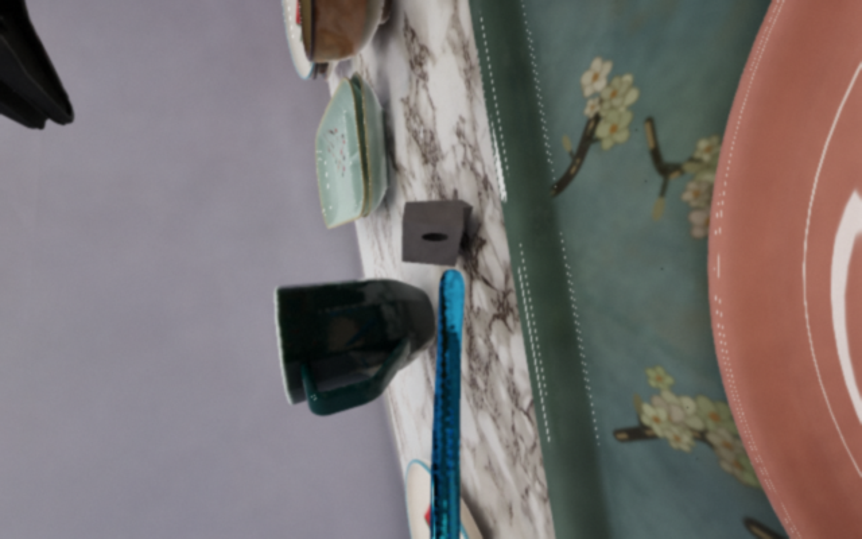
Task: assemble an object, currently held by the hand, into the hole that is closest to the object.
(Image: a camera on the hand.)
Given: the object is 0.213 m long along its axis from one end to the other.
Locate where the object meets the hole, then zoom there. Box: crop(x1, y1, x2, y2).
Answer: crop(400, 180, 540, 320)
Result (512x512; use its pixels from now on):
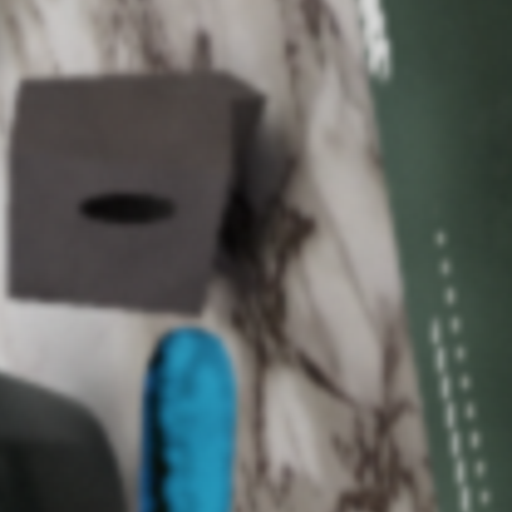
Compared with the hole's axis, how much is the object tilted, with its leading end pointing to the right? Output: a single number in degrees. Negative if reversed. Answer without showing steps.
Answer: 0
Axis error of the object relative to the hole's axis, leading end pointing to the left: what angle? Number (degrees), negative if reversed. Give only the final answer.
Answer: 0
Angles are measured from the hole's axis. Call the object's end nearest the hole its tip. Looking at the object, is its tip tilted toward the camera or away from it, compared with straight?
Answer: away
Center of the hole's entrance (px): (128, 209)
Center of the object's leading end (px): (191, 329)
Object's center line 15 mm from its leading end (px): (190, 408)
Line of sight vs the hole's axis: 44°
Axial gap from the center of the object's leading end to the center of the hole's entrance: 24.1 mm
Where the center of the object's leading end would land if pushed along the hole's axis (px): (192, 206)
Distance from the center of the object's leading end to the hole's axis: 9.7 mm
